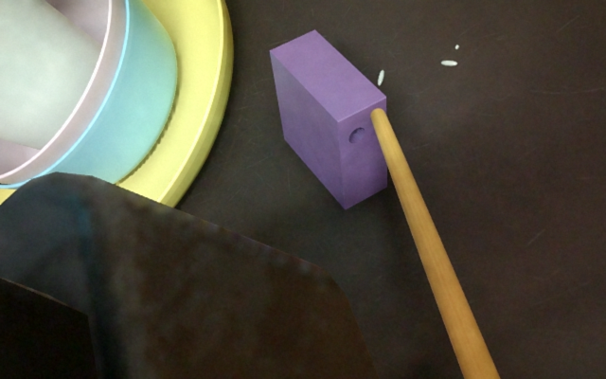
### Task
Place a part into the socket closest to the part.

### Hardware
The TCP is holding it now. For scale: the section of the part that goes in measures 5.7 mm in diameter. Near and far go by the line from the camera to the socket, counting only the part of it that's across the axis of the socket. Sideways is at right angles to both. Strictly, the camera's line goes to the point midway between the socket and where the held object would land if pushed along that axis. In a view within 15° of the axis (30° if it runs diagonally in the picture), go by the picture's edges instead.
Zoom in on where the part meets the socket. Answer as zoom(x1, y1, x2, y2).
zoom(330, 70, 470, 210)
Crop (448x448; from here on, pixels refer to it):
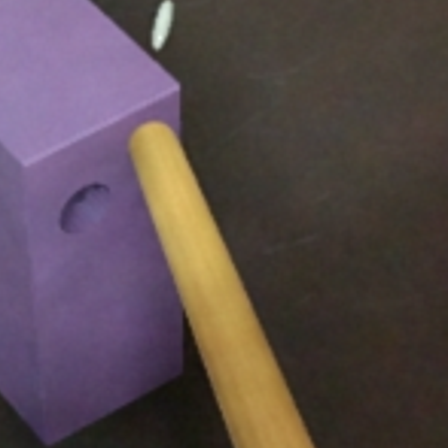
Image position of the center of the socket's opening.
(85, 208)
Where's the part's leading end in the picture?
(150, 137)
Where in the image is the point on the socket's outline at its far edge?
(98, 221)
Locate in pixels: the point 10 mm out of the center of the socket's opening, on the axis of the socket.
(139, 264)
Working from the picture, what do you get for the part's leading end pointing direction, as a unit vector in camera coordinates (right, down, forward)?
[-0.14, -0.64, 0.76]
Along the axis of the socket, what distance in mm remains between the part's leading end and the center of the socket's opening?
1 mm
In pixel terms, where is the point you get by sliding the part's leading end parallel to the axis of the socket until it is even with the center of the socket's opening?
(143, 131)
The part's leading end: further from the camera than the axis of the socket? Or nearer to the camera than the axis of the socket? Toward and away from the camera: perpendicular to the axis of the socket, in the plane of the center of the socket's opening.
Nearer
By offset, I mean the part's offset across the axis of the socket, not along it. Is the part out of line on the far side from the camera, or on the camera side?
On the camera side, 3 mm.
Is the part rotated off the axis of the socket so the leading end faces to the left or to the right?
Right
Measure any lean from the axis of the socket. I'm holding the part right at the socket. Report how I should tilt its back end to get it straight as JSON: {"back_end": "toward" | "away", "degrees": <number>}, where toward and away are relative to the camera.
{"back_end": "away", "degrees": 19}
